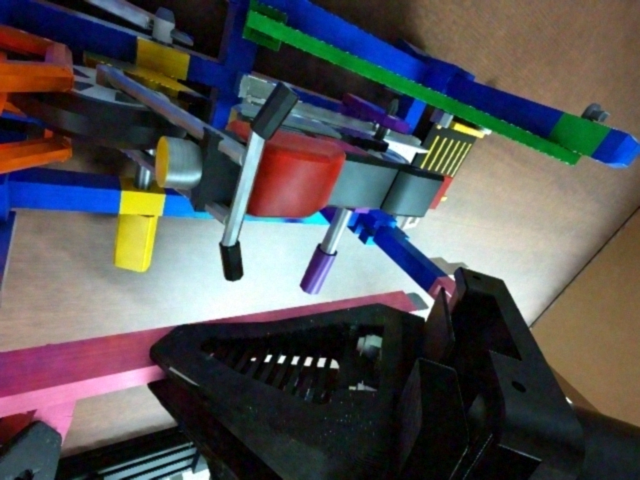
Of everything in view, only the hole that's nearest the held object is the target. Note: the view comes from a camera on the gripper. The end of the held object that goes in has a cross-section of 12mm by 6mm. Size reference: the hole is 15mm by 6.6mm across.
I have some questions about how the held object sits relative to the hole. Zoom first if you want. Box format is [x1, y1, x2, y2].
[380, 260, 480, 360]
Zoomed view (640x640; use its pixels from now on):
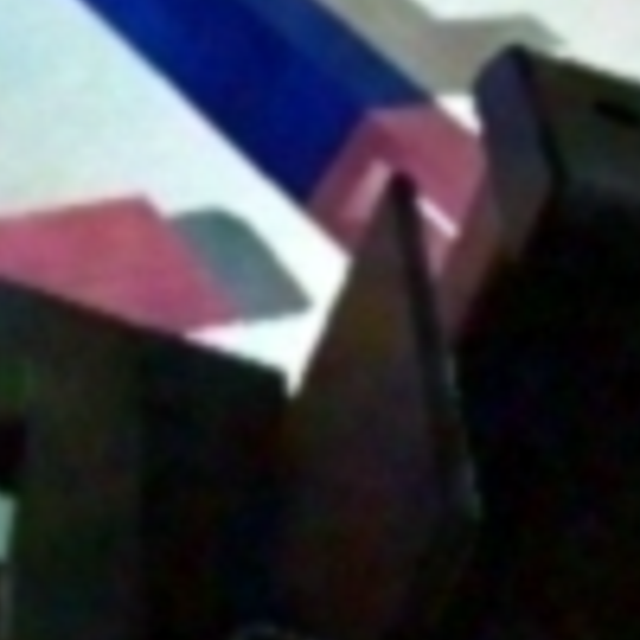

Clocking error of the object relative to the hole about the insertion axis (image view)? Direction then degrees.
CW 6 deg

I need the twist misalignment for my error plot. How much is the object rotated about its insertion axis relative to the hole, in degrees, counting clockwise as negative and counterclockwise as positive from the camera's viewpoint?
-6°

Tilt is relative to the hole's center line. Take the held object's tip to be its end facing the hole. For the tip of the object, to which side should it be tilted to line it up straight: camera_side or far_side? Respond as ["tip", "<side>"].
["tip", "far_side"]

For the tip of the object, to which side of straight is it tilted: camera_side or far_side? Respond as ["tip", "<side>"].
["tip", "camera_side"]

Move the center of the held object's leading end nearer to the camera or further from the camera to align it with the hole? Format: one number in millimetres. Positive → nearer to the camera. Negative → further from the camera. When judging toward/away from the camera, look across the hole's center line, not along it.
10

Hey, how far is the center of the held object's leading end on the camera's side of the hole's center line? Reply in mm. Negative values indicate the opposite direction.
-10

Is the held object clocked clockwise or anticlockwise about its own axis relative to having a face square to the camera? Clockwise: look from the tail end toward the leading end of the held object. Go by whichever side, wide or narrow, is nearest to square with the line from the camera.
anticlockwise
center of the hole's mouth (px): (430, 252)
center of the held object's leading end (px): (273, 274)
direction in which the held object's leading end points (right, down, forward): [0.83, -0.02, 0.56]
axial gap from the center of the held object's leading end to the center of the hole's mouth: 8 mm
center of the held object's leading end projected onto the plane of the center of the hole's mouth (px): (329, 265)
